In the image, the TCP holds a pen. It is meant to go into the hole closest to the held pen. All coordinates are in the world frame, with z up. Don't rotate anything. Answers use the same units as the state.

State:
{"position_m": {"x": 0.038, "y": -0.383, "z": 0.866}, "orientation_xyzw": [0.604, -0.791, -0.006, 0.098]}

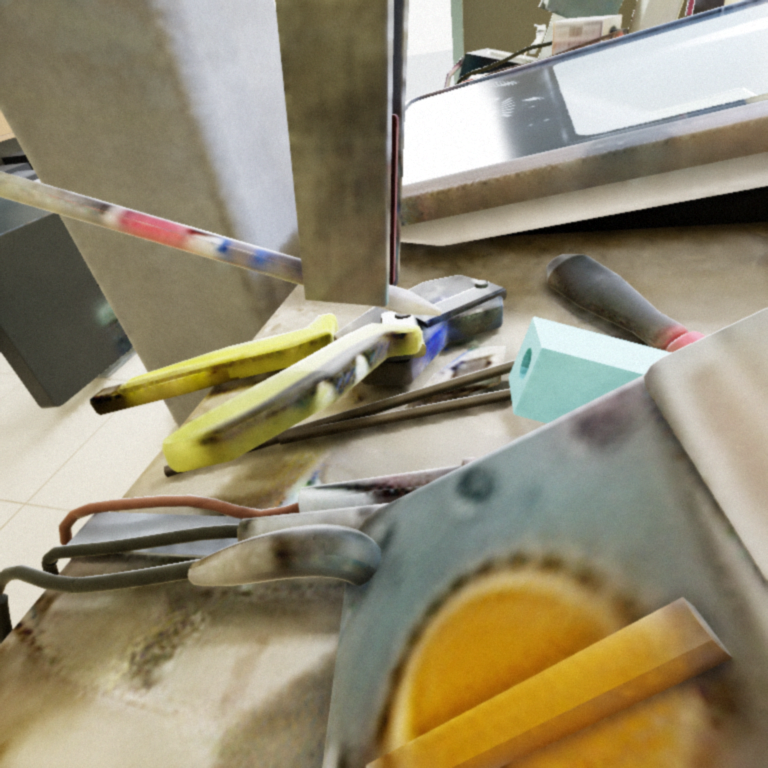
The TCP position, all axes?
{"x": 0.038, "y": -0.383, "z": 0.866}
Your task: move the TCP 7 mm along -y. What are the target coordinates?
{"x": 0.038, "y": -0.390, "z": 0.866}
